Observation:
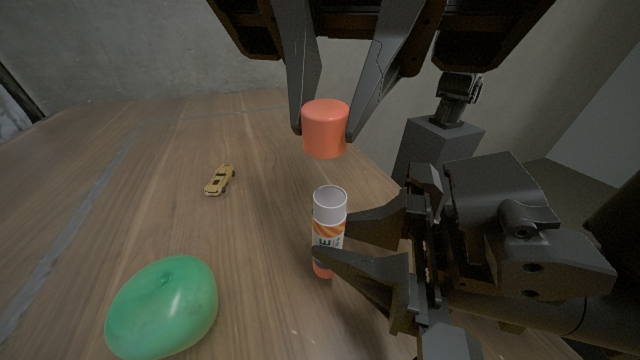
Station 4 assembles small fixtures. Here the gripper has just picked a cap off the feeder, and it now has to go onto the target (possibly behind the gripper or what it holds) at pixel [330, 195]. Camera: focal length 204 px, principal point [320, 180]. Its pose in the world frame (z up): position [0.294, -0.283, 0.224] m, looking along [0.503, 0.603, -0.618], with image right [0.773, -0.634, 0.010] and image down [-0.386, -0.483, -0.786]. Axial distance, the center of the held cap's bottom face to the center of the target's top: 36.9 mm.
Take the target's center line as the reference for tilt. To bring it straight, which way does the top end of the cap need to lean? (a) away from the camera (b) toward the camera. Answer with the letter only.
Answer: a

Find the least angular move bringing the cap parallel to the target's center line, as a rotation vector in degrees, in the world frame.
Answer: [-3, 5, 0]

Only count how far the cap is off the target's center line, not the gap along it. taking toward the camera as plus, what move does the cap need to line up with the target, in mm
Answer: +5.6 mm

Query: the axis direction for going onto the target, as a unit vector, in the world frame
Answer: [0.00, 0.00, -1.00]

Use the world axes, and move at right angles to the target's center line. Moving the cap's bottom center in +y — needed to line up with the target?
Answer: No

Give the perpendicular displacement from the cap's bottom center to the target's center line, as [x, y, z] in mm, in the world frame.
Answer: [-0.3, -7.4, 0.0]

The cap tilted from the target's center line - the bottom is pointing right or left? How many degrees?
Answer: Right, 1°

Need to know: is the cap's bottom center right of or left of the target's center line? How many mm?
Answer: Left, 4.8 mm

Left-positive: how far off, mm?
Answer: 4.8 mm

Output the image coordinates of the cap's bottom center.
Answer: [325, 145]

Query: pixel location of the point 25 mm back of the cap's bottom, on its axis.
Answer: [325, 107]

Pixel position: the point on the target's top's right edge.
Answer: [347, 196]

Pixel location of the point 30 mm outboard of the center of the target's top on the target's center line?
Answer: [332, 160]

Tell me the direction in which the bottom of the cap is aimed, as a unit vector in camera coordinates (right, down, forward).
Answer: [0.02, 0.72, 0.69]

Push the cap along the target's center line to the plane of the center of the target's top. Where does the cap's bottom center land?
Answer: [323, 190]

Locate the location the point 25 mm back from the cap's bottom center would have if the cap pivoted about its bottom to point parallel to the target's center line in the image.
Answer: [326, 105]
